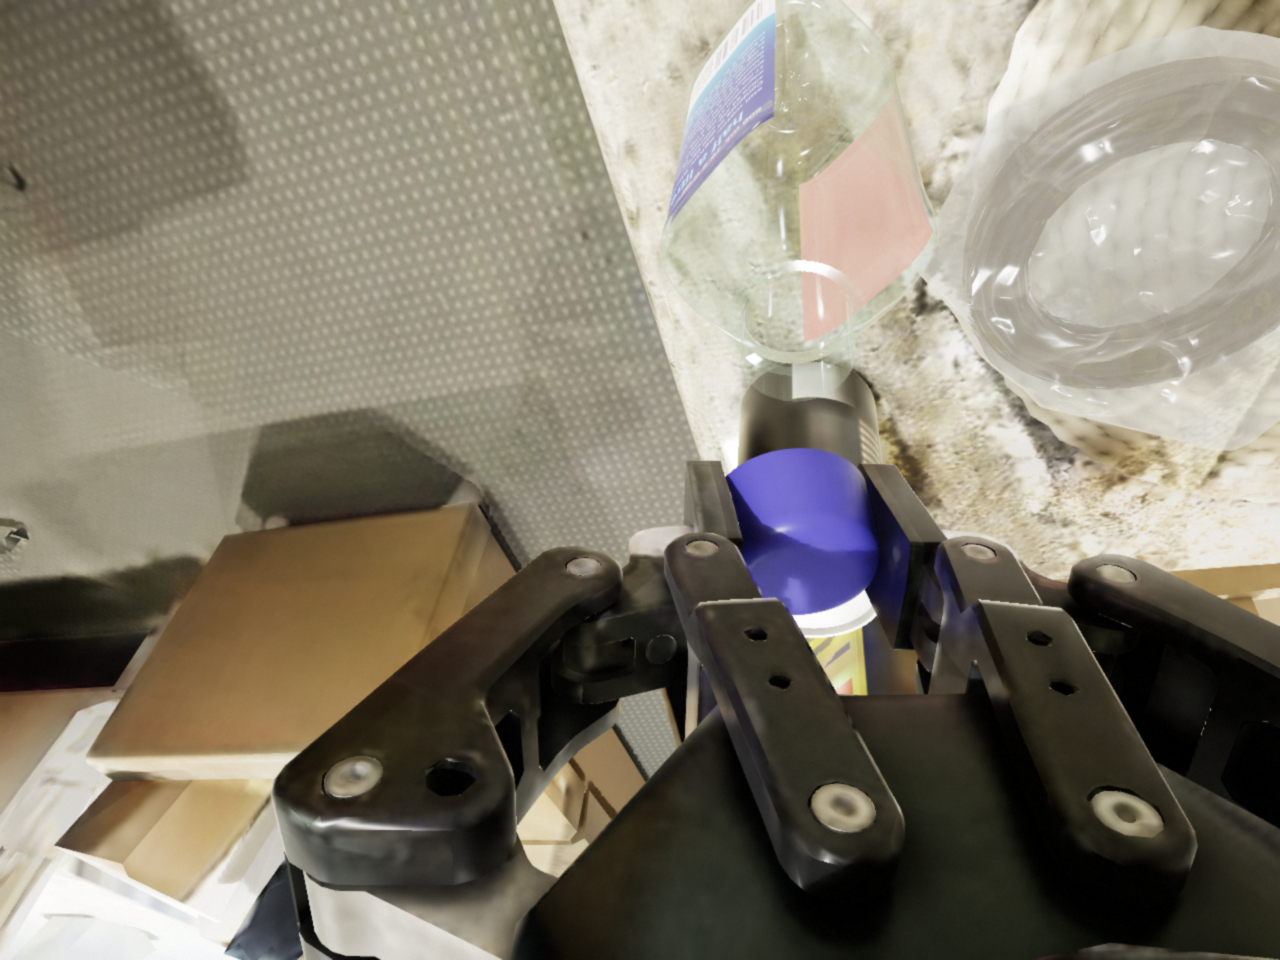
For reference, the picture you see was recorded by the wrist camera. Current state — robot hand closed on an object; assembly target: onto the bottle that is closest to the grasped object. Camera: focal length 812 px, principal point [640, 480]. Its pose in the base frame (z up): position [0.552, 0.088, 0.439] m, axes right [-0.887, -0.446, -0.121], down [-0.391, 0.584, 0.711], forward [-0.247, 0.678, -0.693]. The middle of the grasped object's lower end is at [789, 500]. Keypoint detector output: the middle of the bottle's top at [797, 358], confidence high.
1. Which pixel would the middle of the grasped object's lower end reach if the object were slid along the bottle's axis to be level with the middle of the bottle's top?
[788, 396]
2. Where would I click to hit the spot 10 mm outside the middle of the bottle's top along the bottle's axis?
[797, 386]
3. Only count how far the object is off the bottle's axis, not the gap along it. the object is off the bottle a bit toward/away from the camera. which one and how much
away, 10.9 mm
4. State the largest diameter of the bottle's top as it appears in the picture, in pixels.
116 px
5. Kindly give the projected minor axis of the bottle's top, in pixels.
92 px
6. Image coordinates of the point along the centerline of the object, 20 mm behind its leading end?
[801, 580]
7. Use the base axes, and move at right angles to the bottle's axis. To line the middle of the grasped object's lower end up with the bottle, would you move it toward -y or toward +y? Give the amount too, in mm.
-y, 10.2 mm
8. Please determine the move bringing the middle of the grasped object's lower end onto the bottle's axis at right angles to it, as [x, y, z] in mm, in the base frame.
[4.6, -10.2, 0.0]
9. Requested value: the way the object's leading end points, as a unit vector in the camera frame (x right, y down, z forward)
[0.00, -0.74, 0.67]
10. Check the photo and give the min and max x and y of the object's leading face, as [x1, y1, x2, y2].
[713, 446, 866, 546]
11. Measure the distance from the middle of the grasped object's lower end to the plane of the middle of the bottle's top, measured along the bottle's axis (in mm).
33.5 mm
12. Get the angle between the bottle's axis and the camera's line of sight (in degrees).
37°
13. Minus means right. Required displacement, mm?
-2.1 mm
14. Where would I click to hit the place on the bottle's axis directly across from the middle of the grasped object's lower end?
[799, 461]
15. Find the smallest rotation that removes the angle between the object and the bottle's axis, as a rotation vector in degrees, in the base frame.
[-1, 7, 0]
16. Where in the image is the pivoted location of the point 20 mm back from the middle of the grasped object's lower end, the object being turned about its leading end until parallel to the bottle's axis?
[790, 577]
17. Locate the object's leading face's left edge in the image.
[713, 507]
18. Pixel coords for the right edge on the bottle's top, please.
[855, 355]
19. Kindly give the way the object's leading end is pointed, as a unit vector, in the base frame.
[0.12, 0.02, -0.99]
